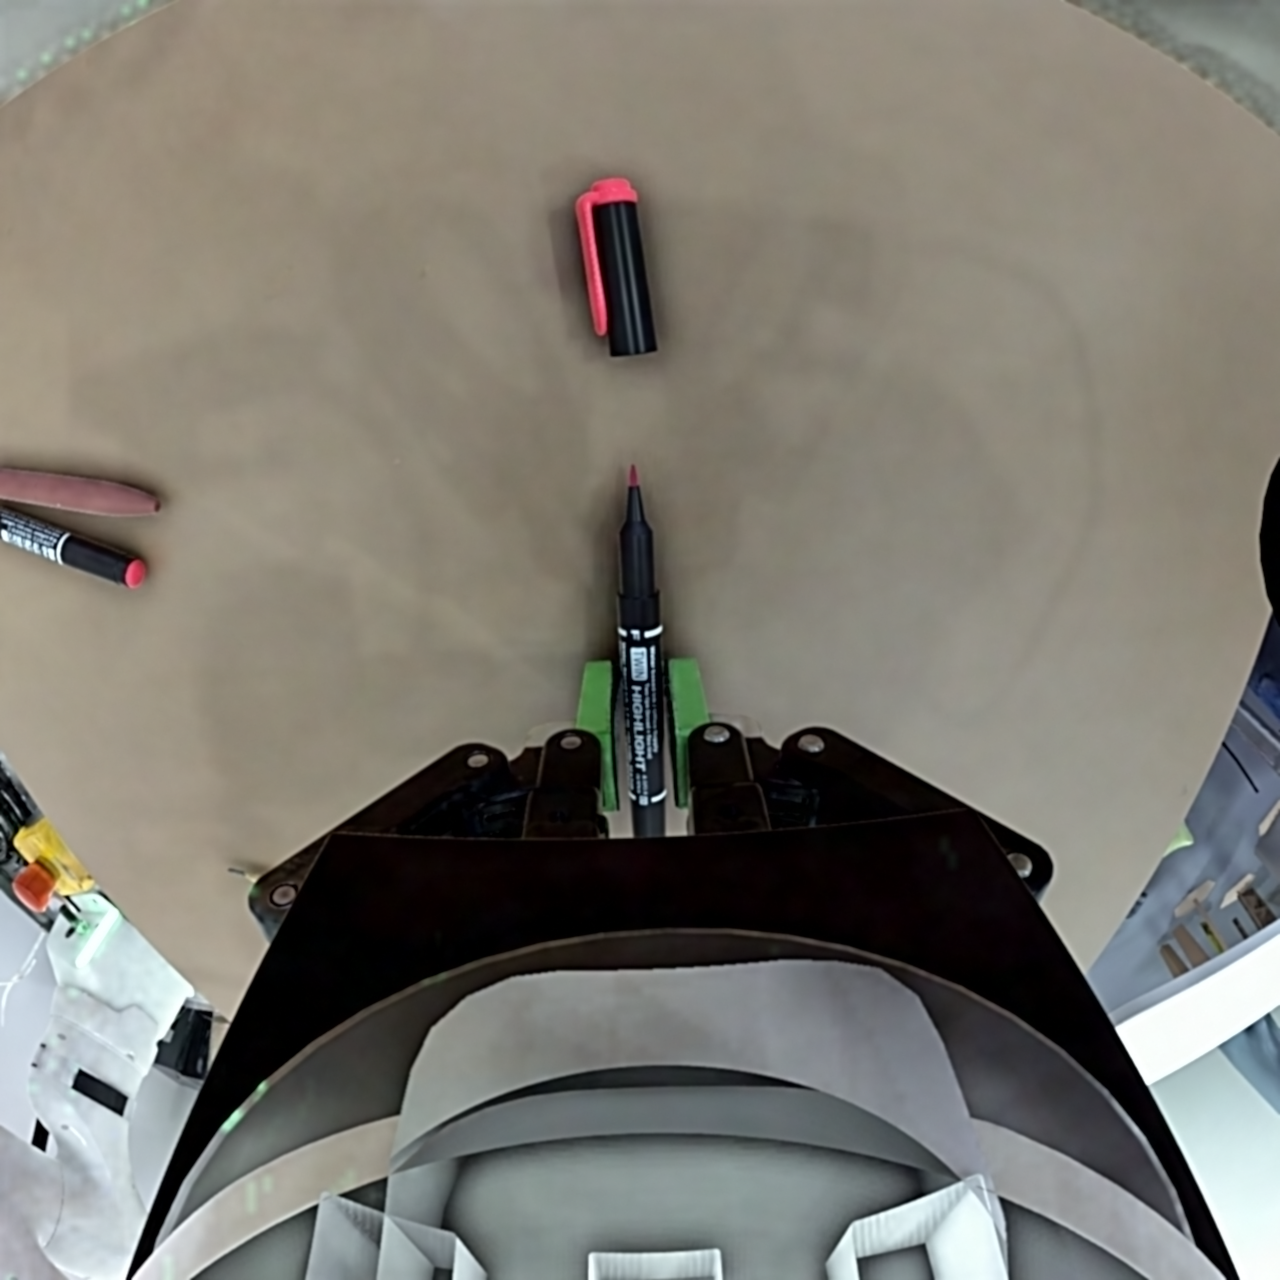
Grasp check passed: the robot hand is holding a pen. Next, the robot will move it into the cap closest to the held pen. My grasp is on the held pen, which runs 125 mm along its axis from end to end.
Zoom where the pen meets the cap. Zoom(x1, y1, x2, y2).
zoom(480, 270, 760, 550)
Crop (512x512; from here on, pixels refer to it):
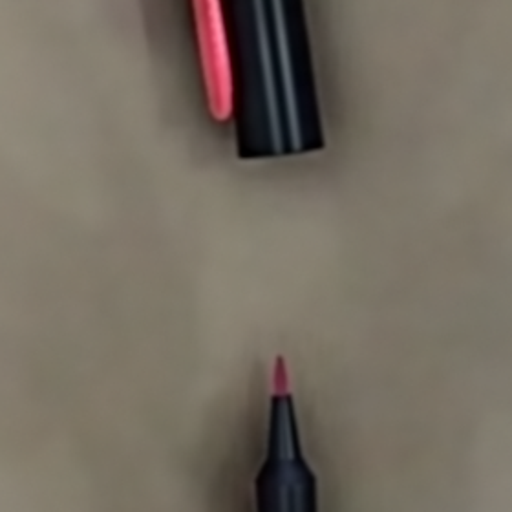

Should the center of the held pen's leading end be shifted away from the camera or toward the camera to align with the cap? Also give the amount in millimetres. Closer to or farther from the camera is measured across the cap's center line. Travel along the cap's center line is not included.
Hard to tell from this view: somewhere between 8.0 mm toward and 7.0 mm away. I'd look again from closer, or from another side.

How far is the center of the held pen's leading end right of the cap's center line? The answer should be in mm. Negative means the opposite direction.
-3.7

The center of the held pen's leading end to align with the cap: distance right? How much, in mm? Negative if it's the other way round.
3.7

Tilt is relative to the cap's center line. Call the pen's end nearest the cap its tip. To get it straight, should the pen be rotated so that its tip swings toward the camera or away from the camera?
Toward the camera

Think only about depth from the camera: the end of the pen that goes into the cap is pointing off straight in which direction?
Away from the camera

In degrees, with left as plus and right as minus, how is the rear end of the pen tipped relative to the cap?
+5°

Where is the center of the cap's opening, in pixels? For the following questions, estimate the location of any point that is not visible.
[281, 153]

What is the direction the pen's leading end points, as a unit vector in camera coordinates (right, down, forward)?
[-0.04, -0.92, -0.38]

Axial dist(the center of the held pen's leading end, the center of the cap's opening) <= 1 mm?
no

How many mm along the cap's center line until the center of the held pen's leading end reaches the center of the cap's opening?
25.9 mm

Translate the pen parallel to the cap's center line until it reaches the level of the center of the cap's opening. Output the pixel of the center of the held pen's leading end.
[251, 156]

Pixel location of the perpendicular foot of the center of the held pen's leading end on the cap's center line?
[308, 355]

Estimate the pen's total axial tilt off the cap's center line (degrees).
9

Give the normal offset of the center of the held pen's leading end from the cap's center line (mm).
4.2
